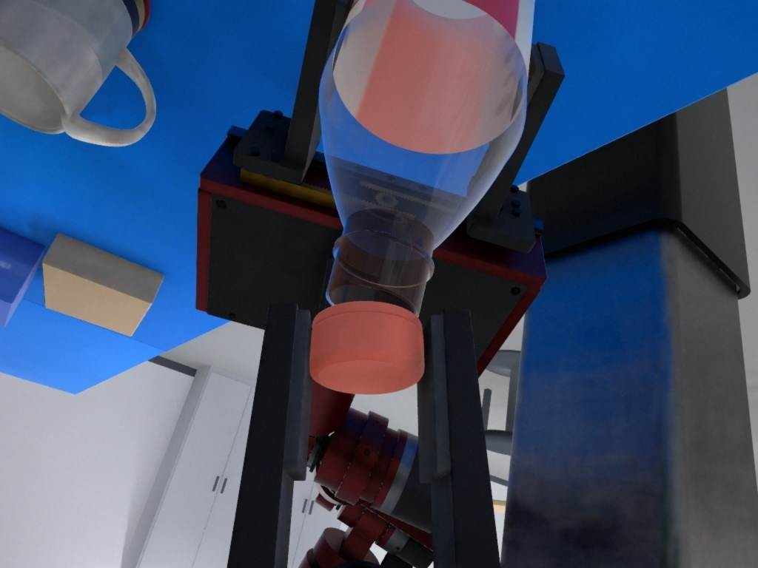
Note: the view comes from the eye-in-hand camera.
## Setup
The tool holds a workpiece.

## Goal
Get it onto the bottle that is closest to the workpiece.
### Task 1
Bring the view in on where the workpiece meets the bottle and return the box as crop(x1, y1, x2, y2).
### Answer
crop(270, 250, 460, 440)
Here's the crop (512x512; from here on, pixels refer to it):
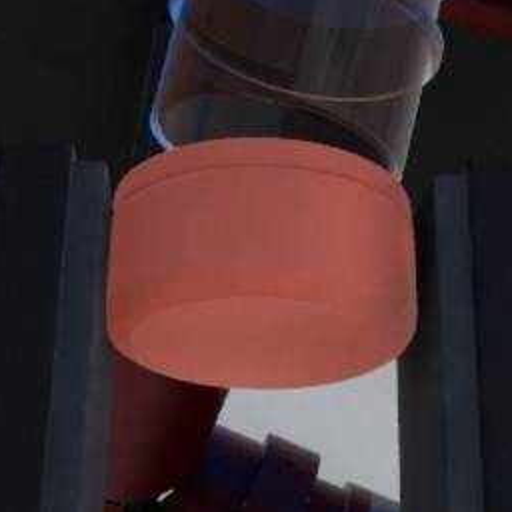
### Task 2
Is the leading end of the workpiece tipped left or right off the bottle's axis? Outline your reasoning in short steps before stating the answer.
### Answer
Leading end at [262, 204]
10 mm back along its center line: [260, 297]
If it were straight, that would be at [239, 298]
The difference has a component of 19.8 px right
At about 10.36 px/mm, that's 19.8 / 10.36 = 1.9 mm
Its tail end leans asin(1.9 / 10) = 11° that way, so its leading end points left
=> left
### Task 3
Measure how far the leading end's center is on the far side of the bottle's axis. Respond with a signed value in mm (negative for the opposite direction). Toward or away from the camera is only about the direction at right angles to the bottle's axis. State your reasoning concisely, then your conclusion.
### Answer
Leading end at [262, 204], bottle at [275, 151]
Gap along the axis ≈ 3.8 mm
Pushed straight on, it lands at [270, 169]
Its miss has a component of 18.4 px away from the camera
Scale that way ≈ 3.83 px/mm
Offset = 18.4 / 3.83 = 4.8 mm
=> 4.8
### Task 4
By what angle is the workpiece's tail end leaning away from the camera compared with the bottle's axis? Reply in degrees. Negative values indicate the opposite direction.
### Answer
-6
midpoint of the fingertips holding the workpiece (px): [264, 218]
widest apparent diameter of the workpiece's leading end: 296 px
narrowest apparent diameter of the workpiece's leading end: 131 px
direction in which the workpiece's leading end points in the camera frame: [0.01, -0.86, 0.51]
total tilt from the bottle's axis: 12°
